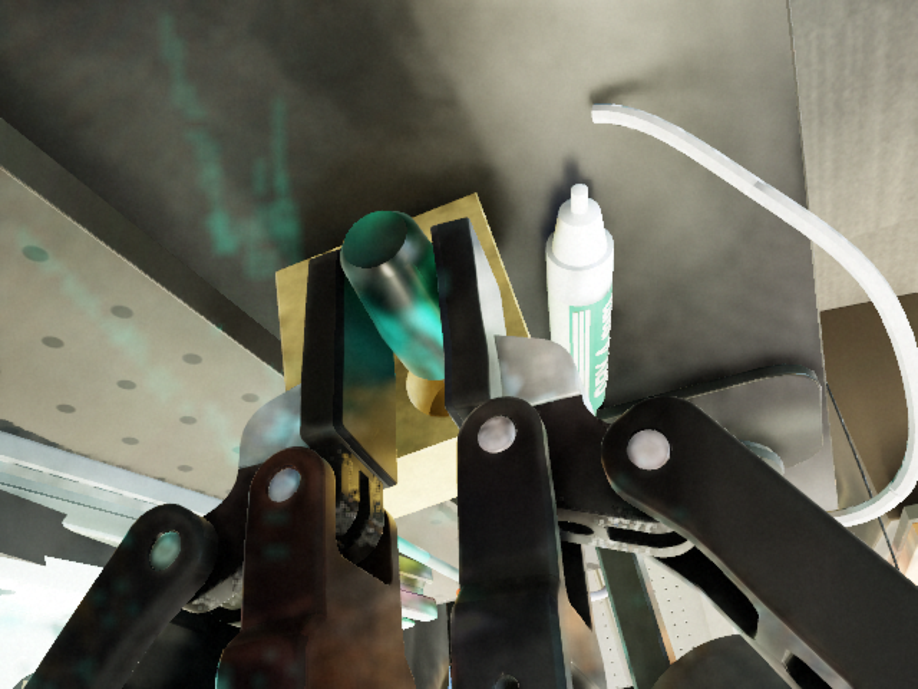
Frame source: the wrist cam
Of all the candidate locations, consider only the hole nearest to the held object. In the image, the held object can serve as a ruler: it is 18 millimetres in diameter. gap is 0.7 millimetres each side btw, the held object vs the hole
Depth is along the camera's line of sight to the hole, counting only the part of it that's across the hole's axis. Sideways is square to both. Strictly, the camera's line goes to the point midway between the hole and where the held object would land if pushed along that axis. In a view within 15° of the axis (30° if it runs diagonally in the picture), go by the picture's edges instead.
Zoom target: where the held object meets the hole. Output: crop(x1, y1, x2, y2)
crop(230, 130, 560, 460)
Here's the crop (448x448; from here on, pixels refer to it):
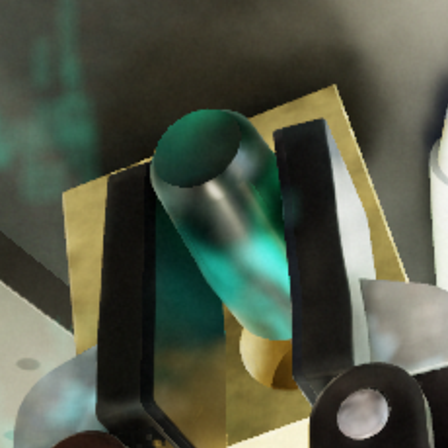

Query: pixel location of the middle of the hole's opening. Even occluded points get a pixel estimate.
(299, 334)

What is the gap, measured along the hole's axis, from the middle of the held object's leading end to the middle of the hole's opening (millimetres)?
10.0 mm

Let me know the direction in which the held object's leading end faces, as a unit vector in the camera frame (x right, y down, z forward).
[0.31, 0.46, 0.83]

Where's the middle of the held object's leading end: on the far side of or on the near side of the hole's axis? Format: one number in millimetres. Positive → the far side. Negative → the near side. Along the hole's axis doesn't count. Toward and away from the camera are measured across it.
1.6

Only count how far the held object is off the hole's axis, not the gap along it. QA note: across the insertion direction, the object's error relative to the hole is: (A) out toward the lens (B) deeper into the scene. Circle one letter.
B

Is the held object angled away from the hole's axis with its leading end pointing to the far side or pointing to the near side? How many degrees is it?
far side, 4°

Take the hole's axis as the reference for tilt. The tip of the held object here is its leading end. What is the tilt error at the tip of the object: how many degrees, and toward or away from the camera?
4° away from the camera

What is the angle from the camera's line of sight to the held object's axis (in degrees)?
35°

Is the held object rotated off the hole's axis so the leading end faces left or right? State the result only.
right

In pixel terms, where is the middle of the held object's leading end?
(287, 284)

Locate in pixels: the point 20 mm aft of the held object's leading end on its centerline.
(235, 212)

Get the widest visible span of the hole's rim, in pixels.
127 px

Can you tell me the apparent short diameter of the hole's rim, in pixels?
101 px

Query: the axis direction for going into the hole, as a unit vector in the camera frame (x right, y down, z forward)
[0.29, 0.54, 0.79]

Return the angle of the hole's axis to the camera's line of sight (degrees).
36°
